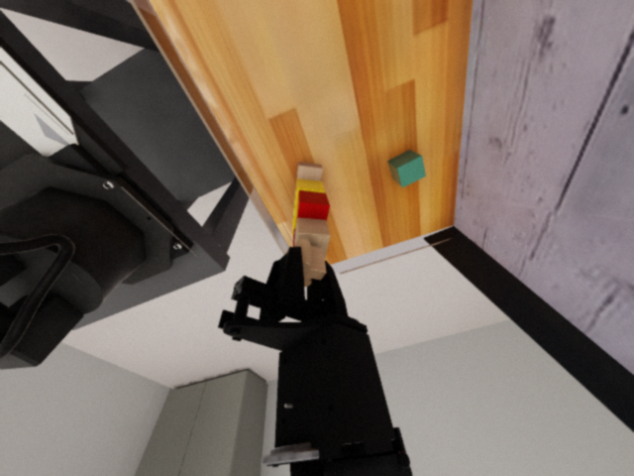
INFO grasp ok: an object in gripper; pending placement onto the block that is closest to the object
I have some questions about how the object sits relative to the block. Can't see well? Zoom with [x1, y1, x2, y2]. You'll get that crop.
[260, 190, 360, 290]
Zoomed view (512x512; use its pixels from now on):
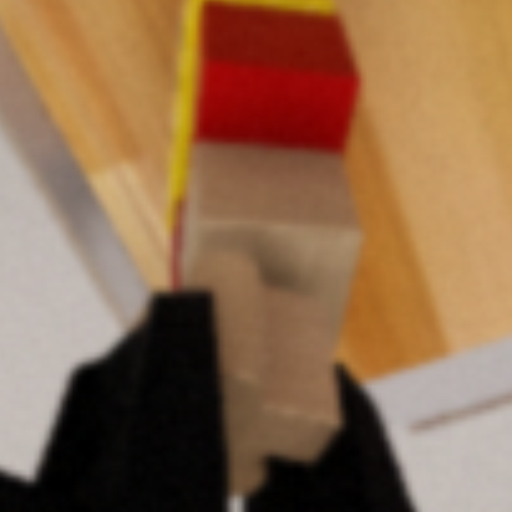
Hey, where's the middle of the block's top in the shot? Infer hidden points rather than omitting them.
[270, 295]
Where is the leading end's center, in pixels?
[226, 316]
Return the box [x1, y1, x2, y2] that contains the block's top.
[181, 223, 365, 360]
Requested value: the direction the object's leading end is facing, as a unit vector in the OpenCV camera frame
[-0.07, -0.69, 0.72]
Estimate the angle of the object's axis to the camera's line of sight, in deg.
48
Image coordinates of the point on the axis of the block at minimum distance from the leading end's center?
[273, 324]
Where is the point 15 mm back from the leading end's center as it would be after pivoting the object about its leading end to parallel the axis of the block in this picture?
[230, 377]
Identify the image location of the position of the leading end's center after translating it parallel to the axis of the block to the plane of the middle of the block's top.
[224, 287]
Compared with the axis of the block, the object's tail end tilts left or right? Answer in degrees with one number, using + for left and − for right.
2
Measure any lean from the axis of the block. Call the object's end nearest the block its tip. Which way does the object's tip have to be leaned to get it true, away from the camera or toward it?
Away
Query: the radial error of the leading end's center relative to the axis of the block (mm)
9
